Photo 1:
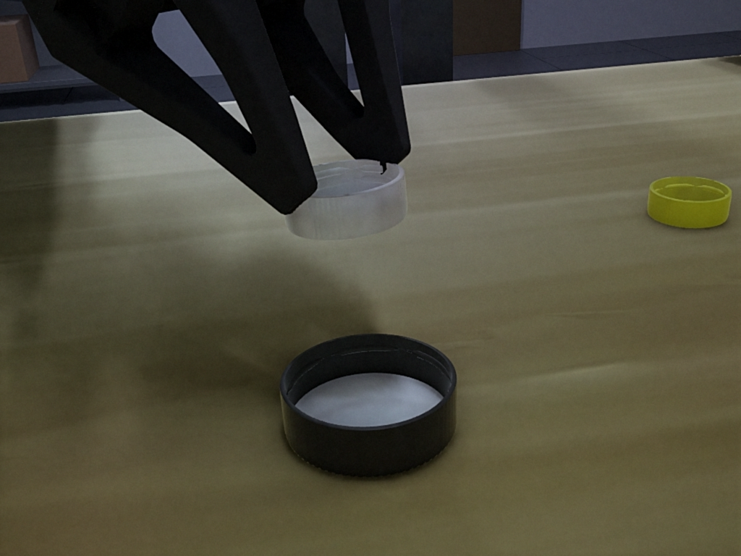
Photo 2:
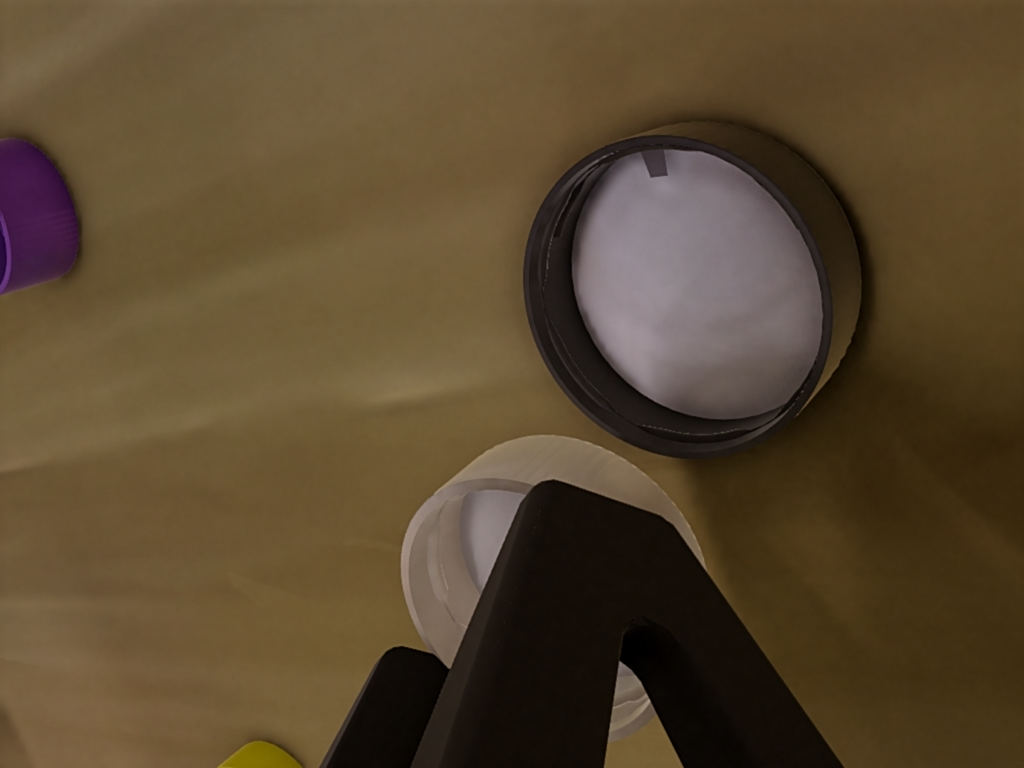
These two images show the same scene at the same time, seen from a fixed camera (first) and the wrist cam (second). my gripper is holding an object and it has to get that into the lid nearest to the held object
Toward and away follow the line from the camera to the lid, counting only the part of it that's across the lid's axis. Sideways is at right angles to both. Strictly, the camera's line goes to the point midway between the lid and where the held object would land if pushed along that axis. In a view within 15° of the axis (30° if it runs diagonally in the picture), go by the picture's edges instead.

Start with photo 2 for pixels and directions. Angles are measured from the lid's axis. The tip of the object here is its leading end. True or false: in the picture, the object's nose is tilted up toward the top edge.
True
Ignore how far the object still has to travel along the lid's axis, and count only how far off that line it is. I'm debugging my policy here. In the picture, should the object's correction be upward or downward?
Upward
